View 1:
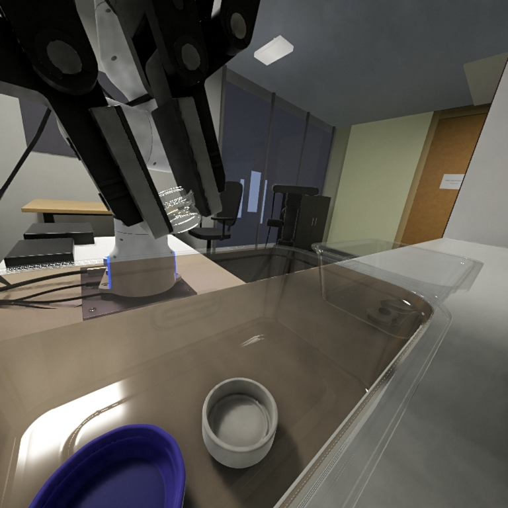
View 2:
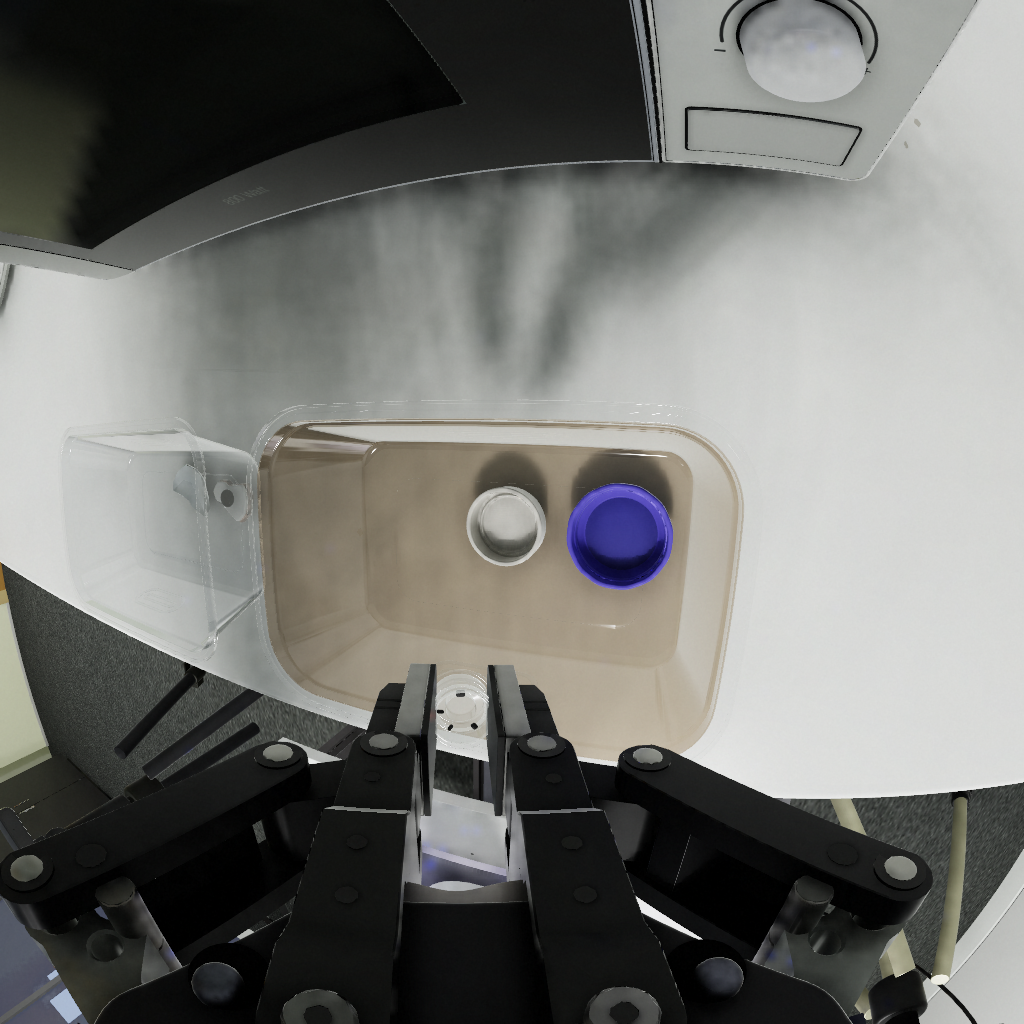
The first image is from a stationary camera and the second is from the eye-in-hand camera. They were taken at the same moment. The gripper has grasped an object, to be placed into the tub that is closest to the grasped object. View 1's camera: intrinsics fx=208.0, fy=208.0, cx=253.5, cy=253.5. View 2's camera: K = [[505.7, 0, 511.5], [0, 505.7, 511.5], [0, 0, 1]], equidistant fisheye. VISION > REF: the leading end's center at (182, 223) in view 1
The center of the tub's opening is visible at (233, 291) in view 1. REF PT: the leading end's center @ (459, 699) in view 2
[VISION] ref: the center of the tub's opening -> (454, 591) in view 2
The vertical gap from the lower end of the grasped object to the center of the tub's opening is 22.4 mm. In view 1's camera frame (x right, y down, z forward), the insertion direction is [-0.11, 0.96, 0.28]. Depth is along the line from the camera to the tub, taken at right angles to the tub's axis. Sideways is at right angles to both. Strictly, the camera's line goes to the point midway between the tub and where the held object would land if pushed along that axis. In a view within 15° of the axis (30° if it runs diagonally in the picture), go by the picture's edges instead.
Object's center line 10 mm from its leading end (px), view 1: (172, 200)
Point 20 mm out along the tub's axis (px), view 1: (237, 241)
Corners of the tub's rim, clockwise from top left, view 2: (256, 422), (750, 429), (701, 772), (274, 682)
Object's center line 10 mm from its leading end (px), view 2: (462, 716)
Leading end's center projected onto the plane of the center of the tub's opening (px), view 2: (487, 666)
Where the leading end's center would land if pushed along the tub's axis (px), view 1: (182, 274)

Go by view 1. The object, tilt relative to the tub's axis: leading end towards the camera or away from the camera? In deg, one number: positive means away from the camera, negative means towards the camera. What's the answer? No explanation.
17

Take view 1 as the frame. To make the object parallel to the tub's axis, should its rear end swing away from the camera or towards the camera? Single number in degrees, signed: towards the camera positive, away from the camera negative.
-17

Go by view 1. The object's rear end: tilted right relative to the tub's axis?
No

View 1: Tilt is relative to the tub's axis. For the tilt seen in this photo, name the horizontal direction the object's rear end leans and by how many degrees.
Left, 21°

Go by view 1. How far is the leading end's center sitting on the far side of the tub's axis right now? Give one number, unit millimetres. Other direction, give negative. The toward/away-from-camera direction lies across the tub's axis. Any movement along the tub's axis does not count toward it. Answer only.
15.1

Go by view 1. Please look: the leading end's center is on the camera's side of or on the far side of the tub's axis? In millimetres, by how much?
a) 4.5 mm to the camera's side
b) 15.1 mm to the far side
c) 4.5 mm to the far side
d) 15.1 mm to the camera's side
b
